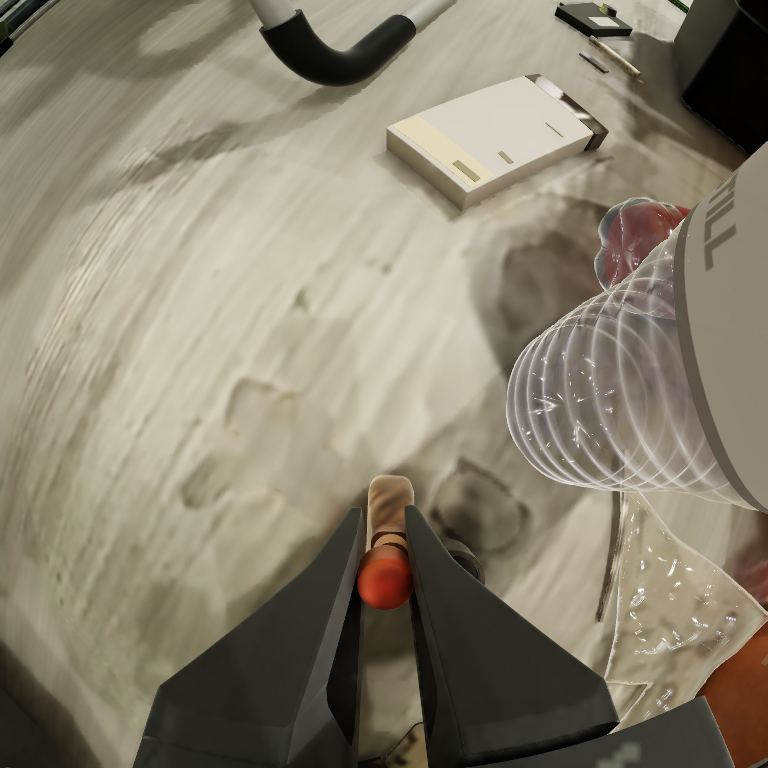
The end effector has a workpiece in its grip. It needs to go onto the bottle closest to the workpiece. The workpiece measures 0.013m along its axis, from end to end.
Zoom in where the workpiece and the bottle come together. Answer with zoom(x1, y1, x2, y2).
zoom(340, 530, 440, 630)
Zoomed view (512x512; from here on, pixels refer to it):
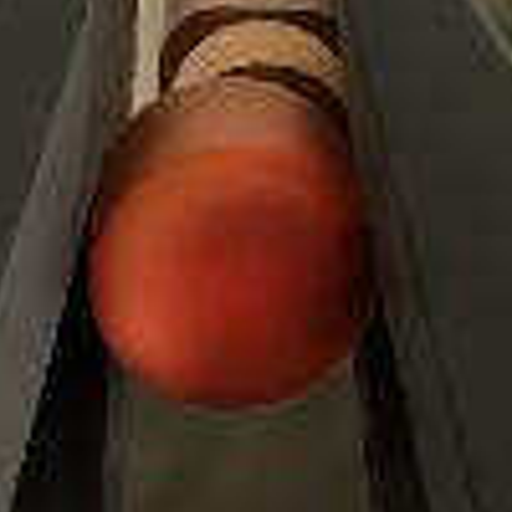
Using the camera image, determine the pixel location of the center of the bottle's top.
x=262, y=156
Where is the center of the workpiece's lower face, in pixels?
x=230, y=197
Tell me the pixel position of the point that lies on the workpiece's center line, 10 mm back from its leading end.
x=232, y=265
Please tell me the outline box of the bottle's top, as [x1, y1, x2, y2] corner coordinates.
[163, 62, 360, 246]
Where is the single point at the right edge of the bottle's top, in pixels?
x=362, y=154
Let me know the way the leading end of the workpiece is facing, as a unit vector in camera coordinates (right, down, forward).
[0.00, 0.16, 0.99]
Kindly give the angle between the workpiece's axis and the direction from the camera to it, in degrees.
17
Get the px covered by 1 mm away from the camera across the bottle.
19.8
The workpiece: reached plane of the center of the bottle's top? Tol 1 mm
yes
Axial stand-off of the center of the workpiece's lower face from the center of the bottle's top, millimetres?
0 mm
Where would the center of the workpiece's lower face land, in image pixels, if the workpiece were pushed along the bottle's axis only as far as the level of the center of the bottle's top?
x=230, y=194
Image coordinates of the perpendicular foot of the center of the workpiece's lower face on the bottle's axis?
x=262, y=158
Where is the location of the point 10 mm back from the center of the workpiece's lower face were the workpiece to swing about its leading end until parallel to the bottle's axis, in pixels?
x=229, y=266
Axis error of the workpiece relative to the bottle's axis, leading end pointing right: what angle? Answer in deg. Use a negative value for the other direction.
-1
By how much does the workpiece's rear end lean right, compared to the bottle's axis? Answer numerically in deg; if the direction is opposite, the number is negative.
1
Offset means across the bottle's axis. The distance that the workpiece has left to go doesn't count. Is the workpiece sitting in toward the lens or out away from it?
out
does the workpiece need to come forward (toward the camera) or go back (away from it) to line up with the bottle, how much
forward, 2 mm
